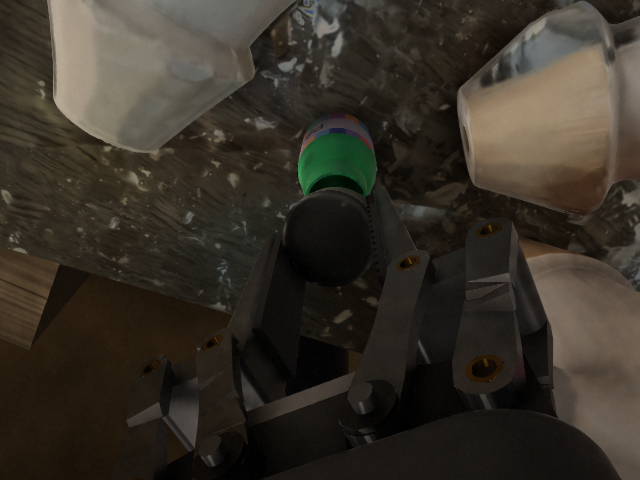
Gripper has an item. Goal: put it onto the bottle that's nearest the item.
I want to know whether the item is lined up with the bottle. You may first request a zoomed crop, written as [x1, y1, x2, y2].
[220, 140, 410, 330]
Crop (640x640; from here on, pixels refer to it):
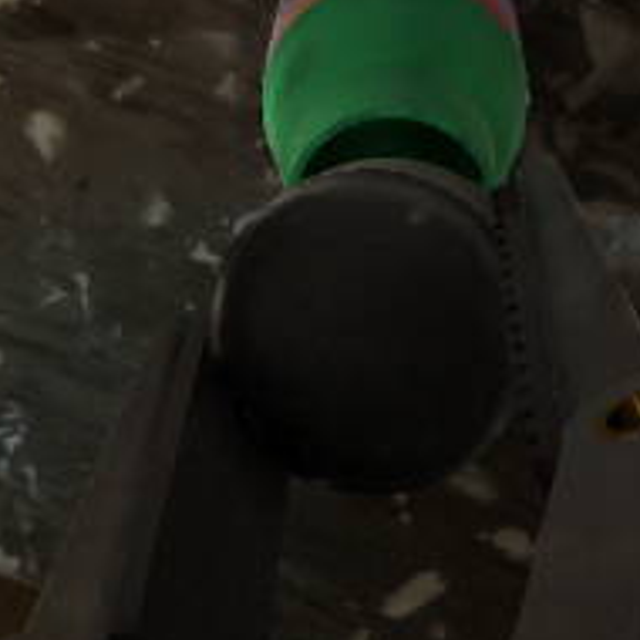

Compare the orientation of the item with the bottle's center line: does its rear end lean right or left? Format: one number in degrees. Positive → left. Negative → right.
8.6

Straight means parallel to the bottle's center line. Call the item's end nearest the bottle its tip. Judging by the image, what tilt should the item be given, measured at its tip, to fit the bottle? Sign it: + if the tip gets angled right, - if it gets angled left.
-8.6°

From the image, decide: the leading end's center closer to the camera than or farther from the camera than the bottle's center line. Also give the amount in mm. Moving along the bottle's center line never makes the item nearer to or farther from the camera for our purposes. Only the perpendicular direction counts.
0 mm

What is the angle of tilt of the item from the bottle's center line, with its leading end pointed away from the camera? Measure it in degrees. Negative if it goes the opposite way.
18.8
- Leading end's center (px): [390, 313]
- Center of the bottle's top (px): [391, 210]
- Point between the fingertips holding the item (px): [387, 325]
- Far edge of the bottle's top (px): [389, 307]
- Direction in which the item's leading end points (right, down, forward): [0.18, -0.15, 0.97]
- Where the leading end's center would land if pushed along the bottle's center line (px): [392, 209]
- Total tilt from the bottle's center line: 20.6°
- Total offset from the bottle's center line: 0 mm
